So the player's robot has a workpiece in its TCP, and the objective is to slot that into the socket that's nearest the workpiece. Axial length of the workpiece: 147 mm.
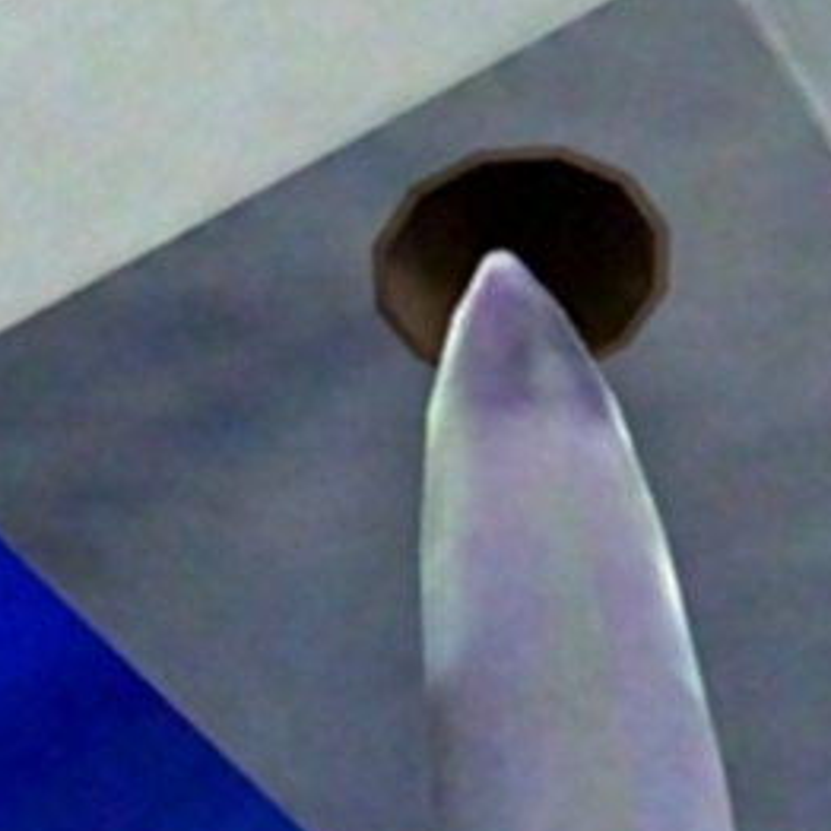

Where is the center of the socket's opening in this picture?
(522, 269)
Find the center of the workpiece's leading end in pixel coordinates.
(500, 265)
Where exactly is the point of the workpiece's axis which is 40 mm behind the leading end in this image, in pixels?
(569, 750)
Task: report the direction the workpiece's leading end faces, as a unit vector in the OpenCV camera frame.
[-0.12, -0.64, 0.76]
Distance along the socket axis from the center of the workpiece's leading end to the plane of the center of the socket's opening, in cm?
0.31 cm
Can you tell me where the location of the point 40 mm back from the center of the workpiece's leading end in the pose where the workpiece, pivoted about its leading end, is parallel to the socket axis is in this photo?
(571, 762)
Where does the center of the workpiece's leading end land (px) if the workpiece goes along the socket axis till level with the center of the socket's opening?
(495, 234)
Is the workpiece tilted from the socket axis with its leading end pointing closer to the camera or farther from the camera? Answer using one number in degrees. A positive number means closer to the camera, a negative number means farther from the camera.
-1
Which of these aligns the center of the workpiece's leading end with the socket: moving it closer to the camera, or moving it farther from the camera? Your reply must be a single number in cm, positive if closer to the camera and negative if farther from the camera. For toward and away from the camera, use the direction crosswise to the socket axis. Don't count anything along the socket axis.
-0.30
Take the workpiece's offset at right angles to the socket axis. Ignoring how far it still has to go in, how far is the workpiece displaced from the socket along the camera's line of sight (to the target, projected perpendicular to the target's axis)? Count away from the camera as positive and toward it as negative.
-3.0 mm
